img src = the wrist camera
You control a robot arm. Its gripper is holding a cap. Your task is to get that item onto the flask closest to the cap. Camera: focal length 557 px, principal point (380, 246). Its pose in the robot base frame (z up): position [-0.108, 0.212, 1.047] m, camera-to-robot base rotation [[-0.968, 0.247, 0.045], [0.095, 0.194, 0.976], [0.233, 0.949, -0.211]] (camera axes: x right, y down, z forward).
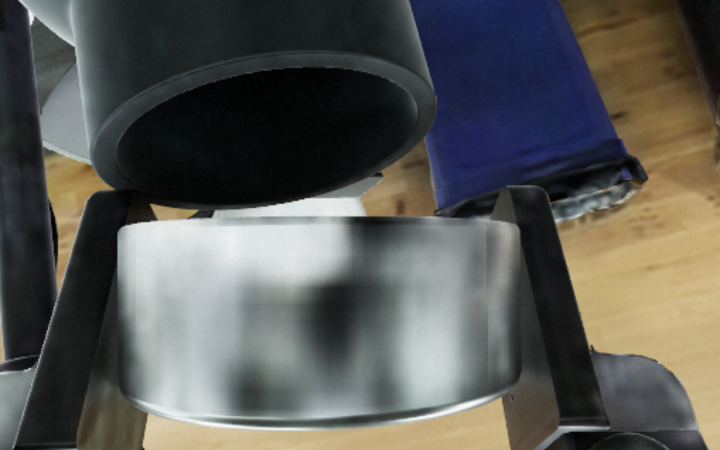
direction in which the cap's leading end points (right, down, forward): [-0.01, -1.00, 0.02]
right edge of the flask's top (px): (437, 120)
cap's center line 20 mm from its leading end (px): (326, 362)
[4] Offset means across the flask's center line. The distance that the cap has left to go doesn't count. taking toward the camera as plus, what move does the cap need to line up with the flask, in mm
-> +4 mm
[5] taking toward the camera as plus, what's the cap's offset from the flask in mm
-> -4 mm
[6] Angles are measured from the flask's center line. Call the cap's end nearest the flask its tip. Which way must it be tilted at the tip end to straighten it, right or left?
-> left
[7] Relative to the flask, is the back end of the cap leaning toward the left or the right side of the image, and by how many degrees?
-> Toward the left side, 12 degrees
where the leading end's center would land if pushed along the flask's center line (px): (309, 157)
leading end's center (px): (325, 228)
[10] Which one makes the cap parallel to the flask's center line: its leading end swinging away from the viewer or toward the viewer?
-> away
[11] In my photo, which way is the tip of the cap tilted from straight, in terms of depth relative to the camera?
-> Toward the camera
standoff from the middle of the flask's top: 12 mm
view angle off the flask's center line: 66°
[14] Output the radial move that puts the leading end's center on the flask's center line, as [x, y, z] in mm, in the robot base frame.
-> [3.9, -5.2, 0.0]
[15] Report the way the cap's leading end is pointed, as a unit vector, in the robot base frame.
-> [-0.24, -0.18, -0.96]
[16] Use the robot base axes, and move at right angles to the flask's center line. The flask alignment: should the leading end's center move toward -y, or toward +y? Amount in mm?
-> -y, 5 mm
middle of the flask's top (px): (276, 151)
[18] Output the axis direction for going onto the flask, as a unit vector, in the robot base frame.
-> [0.00, 0.00, -1.00]
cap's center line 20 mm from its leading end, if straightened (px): (355, 360)
